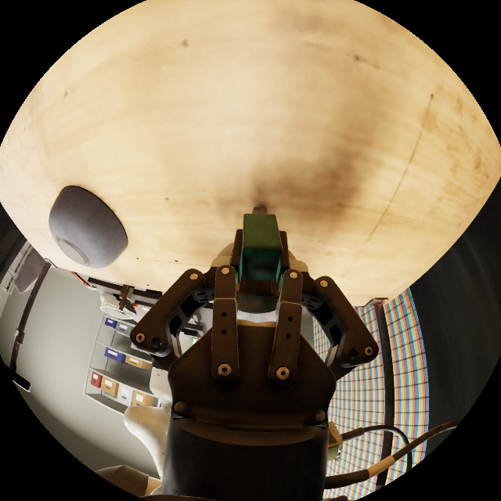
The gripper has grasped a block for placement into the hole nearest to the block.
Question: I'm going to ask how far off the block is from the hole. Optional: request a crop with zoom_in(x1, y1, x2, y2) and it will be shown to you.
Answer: zoom_in(190, 210, 300, 320)
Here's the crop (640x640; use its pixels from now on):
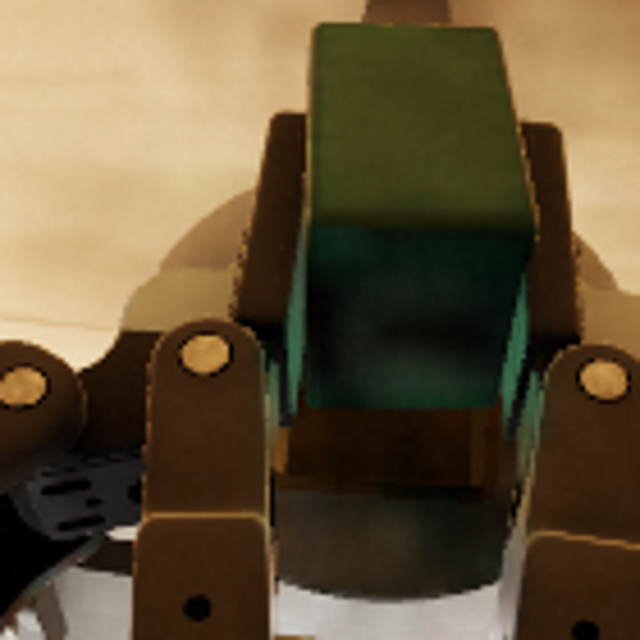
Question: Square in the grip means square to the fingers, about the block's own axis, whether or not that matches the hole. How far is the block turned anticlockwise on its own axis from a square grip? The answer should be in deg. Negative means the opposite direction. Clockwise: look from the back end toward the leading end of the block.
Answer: +5
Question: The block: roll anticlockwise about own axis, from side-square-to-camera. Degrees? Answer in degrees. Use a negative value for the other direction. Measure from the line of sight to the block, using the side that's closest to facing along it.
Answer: +7
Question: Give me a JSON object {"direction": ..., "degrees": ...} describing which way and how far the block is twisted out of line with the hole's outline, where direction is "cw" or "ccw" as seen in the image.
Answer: {"direction": "ccw", "degrees": 5}
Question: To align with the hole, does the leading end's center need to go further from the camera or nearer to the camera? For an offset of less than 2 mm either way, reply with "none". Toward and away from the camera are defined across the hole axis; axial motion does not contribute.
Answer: Nearer
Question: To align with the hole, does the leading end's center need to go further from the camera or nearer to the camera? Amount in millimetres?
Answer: Nearer, 6 mm
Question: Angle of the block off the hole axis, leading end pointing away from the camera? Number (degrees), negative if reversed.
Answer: -5
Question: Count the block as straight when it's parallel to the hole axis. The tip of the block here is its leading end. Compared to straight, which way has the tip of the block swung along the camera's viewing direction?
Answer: Toward the camera
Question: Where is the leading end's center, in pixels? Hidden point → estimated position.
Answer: (395, 303)
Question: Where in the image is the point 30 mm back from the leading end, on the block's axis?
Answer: (412, 147)
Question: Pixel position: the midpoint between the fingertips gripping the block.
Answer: (412, 167)
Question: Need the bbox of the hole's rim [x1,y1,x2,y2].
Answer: [269, 230, 487, 488]
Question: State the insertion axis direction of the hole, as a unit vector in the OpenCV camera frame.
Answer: [-0.01, 0.62, 0.78]
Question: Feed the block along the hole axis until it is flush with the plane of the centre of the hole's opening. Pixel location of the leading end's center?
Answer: (394, 316)
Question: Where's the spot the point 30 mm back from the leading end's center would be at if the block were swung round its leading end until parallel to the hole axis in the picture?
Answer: (406, 163)
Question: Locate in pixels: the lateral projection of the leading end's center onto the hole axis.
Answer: (387, 338)
